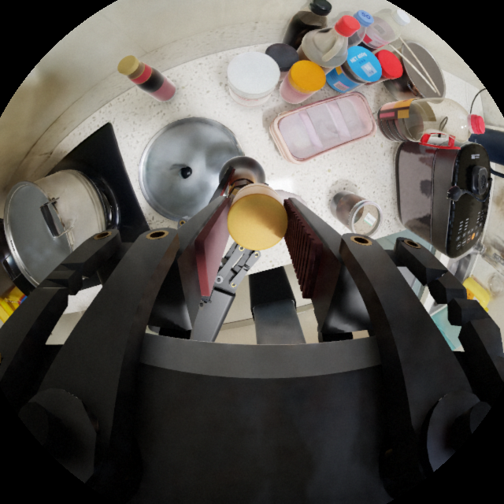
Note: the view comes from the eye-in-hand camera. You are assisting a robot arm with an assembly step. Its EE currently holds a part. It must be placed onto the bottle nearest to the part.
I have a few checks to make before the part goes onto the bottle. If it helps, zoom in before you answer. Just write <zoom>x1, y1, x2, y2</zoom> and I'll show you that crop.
<zoom>210, 150, 310, 250</zoom>
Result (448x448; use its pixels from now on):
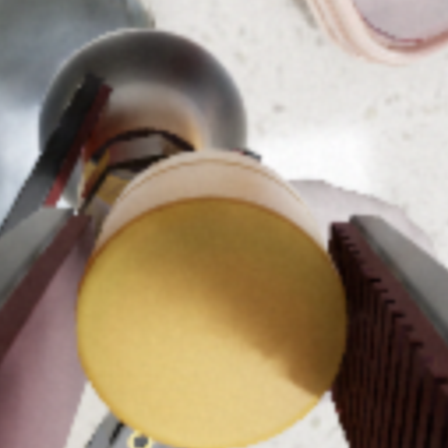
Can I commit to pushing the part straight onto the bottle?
Not yet. Swing the part's rear end 5° right and 3° up in the image, pivoting on its leading end. Shift the part 9.0 mm left and 4.1 mm down in the image. Then guide it straight on.
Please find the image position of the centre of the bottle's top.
(148, 222)
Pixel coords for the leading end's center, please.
(210, 253)
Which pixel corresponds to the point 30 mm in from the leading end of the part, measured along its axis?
(210, 328)
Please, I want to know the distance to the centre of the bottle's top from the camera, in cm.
17.6 cm
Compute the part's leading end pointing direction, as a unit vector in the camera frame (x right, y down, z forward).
[0.02, -0.51, 0.86]
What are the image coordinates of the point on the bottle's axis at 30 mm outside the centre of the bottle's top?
(150, 262)
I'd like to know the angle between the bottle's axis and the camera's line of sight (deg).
13°
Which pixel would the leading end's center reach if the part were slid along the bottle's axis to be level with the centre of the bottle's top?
(193, 201)
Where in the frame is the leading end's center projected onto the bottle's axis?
(152, 280)
